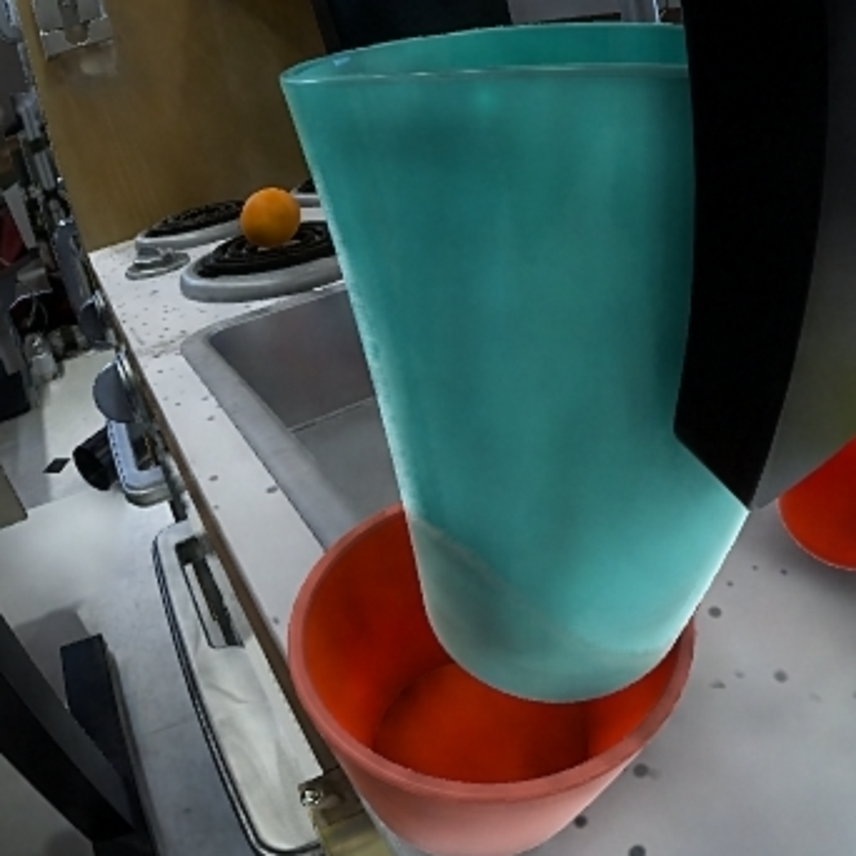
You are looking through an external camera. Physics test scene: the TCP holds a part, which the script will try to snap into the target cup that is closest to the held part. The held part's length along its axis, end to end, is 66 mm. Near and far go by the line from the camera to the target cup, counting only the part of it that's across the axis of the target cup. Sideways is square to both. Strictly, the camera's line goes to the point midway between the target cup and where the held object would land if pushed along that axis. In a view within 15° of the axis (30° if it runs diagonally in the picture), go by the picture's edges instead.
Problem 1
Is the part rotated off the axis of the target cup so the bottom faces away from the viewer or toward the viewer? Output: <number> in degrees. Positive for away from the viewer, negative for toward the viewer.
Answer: 6

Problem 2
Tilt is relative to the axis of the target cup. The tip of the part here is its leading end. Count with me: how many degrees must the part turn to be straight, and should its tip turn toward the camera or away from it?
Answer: 6 degrees, toward the camera.

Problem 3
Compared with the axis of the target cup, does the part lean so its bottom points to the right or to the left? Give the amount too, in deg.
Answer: left, 1°

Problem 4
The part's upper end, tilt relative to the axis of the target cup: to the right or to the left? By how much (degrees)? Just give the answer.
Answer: right, 1°

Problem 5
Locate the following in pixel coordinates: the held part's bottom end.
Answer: [557, 584]

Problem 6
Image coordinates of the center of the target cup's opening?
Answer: [493, 607]

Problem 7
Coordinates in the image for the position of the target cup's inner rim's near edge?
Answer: [458, 781]

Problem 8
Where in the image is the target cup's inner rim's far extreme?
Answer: [508, 489]

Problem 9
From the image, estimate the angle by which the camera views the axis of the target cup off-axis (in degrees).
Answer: 42°

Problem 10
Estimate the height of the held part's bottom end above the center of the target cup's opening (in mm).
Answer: 4 mm

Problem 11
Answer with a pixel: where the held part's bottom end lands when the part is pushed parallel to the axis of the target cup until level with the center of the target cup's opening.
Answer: [554, 603]
